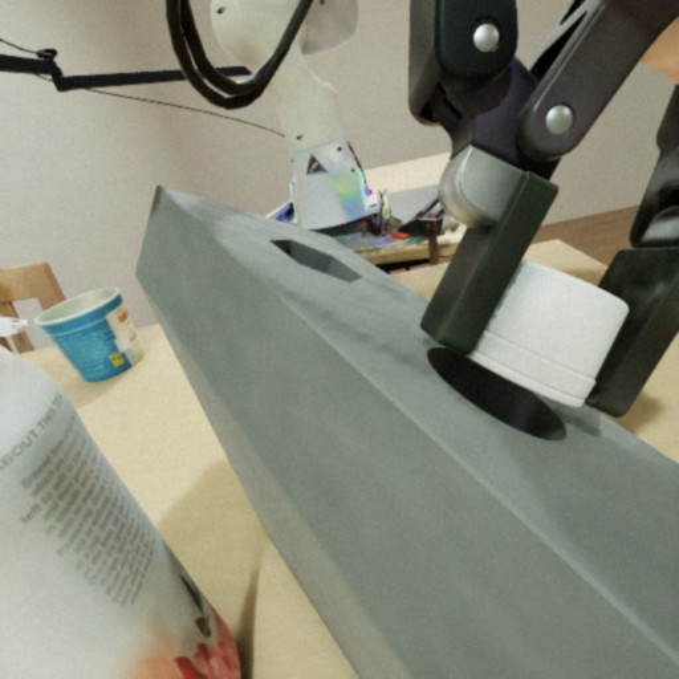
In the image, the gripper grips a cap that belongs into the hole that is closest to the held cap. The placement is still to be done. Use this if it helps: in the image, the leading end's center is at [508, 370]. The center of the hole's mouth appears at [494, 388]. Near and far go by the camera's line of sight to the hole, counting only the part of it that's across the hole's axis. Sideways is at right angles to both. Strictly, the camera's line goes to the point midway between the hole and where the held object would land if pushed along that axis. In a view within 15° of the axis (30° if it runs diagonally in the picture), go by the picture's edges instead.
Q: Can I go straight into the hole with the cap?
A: Not yet. Tilt the cap's rear end 5° to the right and 7° toward the viewer, pivoting on its leading end. Then guide it straight in.
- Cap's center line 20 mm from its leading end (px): [551, 294]
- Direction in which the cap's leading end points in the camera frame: [-0.40, 0.89, 0.22]
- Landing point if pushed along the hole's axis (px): [496, 389]
